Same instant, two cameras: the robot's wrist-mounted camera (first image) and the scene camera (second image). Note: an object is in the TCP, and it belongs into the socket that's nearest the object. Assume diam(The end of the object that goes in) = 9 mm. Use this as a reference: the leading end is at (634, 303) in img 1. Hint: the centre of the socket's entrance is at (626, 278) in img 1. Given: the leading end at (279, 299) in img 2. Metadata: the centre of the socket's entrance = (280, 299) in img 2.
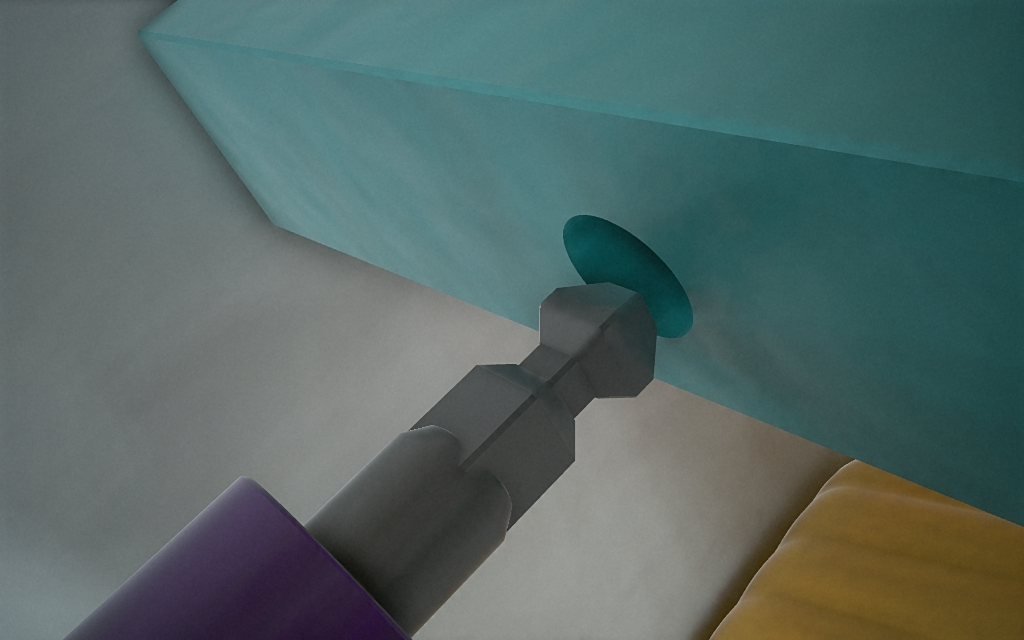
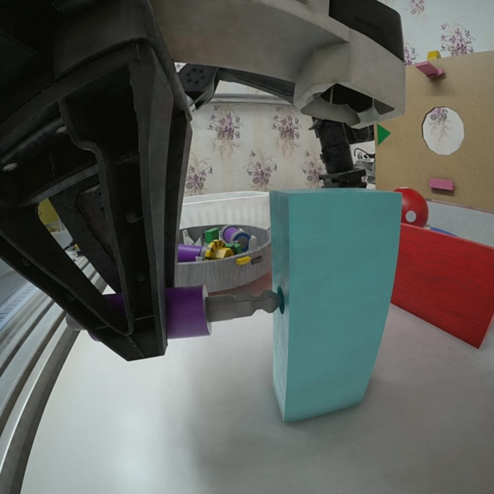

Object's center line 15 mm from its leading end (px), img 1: (473, 464)
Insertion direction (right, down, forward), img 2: [0.99, -0.09, 0.10]
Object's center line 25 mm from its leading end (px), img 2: (207, 309)
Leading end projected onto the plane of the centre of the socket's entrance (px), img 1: (642, 295)
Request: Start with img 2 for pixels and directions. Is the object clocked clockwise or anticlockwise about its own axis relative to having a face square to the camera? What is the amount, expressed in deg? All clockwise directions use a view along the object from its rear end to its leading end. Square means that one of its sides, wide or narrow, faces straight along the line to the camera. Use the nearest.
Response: 28° clockwise
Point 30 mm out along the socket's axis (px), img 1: (291, 635)
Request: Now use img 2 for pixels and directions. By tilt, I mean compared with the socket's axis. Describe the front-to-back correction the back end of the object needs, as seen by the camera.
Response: Leaning toward the camera
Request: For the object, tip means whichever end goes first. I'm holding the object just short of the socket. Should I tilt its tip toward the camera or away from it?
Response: Away from the camera.
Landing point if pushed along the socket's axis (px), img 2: (281, 299)
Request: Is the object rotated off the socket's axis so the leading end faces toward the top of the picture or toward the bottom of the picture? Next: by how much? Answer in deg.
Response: 2° up
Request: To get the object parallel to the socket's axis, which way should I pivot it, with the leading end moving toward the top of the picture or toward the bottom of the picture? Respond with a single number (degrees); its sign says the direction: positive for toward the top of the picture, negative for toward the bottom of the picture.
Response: -2
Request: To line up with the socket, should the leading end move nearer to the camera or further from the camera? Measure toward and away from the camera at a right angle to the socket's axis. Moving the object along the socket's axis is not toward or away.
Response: Further
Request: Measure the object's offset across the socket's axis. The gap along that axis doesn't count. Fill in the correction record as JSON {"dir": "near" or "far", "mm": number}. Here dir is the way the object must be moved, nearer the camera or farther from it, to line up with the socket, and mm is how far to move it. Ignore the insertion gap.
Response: {"dir": "far", "mm": 1.5}
